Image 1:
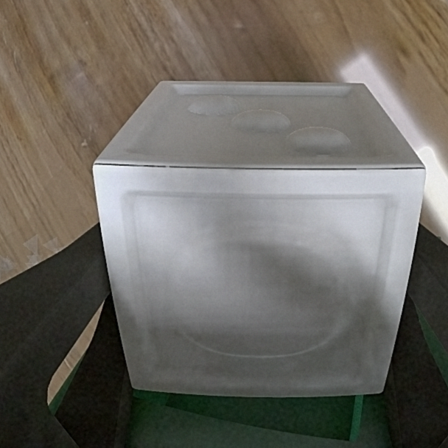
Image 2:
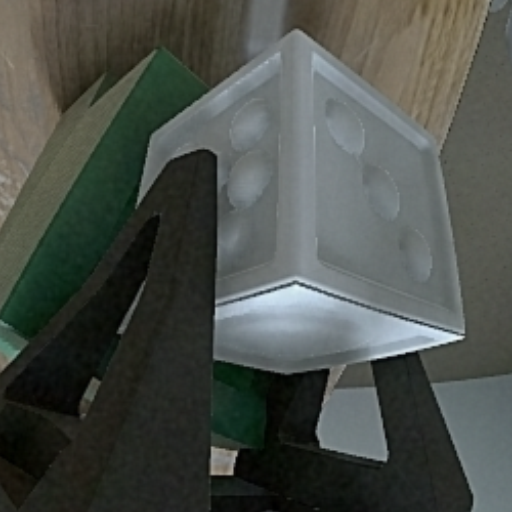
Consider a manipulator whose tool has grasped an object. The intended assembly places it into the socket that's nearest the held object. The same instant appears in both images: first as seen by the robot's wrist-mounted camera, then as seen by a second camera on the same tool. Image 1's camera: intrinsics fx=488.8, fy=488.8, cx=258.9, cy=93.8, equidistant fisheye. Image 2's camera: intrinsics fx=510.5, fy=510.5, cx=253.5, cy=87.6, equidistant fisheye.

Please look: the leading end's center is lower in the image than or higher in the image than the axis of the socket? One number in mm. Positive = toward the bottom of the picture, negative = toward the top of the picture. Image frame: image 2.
-0.2
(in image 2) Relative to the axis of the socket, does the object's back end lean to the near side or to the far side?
Far side
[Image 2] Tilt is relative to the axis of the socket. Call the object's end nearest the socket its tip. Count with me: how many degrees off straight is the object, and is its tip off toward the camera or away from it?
3 degrees, toward the camera.
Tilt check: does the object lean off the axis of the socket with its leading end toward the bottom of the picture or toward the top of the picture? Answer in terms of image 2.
Down
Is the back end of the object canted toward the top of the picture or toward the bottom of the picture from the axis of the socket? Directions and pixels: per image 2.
Up
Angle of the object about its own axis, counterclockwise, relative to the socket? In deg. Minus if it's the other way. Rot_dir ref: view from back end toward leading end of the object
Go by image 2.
13
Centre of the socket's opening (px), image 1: x=261, y=335
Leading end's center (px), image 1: x=259, y=317
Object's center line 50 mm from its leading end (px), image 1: x=260, y=129
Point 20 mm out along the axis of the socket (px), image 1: x=261, y=279
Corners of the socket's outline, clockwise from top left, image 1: x=196, y=254, x=374, y=279, x=357, y=441, x=118, y=391
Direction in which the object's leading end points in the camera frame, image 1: [-0.01, 0.96, 0.27]
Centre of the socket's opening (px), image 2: x=204, y=264
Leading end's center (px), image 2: x=217, y=259
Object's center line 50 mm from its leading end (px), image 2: x=376, y=195
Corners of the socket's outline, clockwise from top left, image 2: x=164, y=130, x=294, y=232, x=247, y=394, x=75, y=302
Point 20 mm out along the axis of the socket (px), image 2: x=252, y=251
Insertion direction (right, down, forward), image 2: [-0.66, 0.40, 0.63]
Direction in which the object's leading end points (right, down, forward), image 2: [-0.67, 0.46, 0.57]
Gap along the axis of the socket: 6.9 mm
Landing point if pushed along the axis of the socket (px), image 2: x=202, y=263
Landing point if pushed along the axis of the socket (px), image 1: x=259, y=335
